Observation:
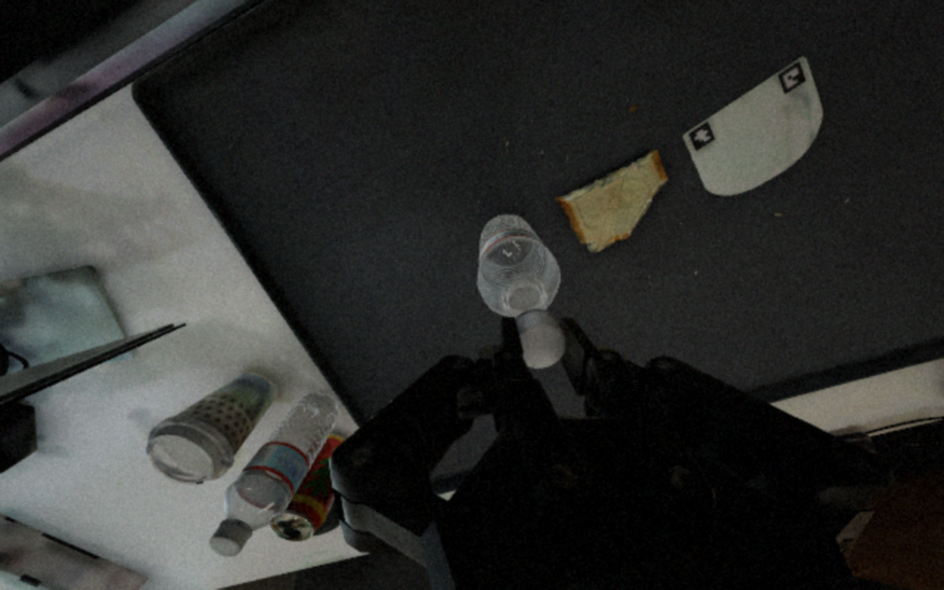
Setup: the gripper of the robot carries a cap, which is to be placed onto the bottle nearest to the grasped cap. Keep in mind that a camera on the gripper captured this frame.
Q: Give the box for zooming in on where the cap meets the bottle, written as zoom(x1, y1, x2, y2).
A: zoom(450, 240, 600, 390)
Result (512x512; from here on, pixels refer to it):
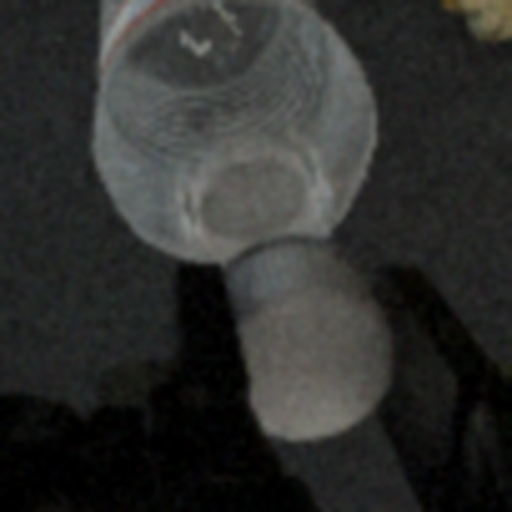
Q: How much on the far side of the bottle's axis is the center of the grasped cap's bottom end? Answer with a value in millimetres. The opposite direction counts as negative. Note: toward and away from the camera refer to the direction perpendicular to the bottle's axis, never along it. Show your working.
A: Leading end at (288, 313), bottle at (257, 217)
Gap along the axis ≈ 27.8 mm
Pushed straight on, it lands at (266, 240)
Its miss has a component of 24.0 px farther from the camera
Scale that way ≈ 5.14 px/mm
Offset = 24.0 / 5.14 = 4.7 mm
So: +4.7
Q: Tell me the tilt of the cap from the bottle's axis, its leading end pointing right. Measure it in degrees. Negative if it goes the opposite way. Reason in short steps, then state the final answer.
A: Leading end at (288, 313)
10 mm back along its center line: (300, 344)
If it were straight, that would be at (298, 345)
The difference has a component of 1.9 px right
At about 6.85 px/mm, that's 1.9 / 6.85 = 0.3 mm
Its rear end leans asin(0.3 / 10) = 2° that way, so its leading end points left
So: -2
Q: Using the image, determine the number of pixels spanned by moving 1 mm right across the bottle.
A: 5.7
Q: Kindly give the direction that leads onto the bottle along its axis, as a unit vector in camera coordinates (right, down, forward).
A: [0.04, -0.36, 0.93]
